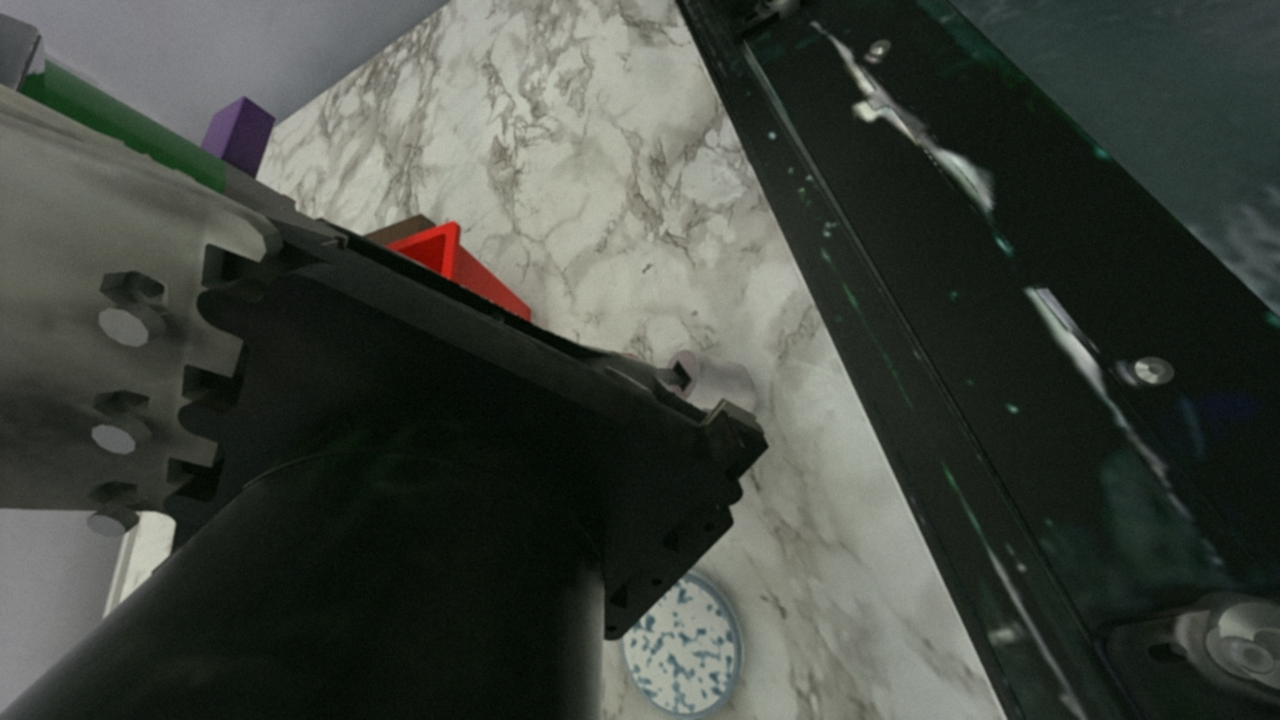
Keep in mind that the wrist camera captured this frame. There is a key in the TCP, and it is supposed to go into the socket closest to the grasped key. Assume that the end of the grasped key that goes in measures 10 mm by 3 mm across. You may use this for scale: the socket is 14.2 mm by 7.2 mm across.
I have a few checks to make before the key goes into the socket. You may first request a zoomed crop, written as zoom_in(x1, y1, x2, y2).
zoom_in(610, 320, 710, 420)
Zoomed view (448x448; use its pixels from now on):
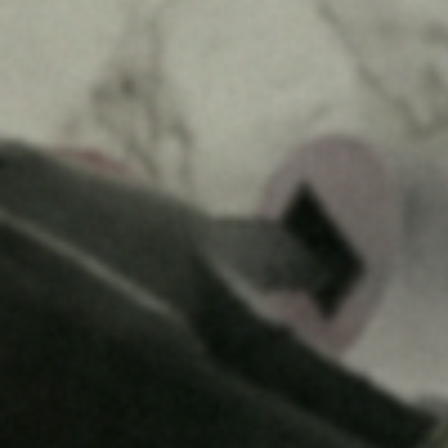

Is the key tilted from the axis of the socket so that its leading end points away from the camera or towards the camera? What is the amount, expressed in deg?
22 degrees away

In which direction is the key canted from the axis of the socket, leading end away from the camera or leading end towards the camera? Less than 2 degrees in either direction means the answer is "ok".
away

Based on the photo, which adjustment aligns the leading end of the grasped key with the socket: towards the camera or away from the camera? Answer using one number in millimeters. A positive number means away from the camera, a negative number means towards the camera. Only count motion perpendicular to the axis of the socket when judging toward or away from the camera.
-0.2

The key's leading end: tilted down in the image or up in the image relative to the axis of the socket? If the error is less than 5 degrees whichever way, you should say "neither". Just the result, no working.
up

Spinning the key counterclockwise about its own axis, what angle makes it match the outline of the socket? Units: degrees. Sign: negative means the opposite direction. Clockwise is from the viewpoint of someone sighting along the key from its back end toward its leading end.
1

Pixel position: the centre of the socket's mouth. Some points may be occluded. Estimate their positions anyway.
(316, 249)

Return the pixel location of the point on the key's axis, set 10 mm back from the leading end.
(255, 254)

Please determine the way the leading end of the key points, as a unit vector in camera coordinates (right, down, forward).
[0.59, 0.03, 0.81]

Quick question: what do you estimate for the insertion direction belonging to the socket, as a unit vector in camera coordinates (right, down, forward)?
[0.82, 0.20, 0.54]

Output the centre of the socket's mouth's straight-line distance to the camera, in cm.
20.4 cm

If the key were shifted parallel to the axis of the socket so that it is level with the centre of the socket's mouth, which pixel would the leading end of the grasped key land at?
(313, 256)
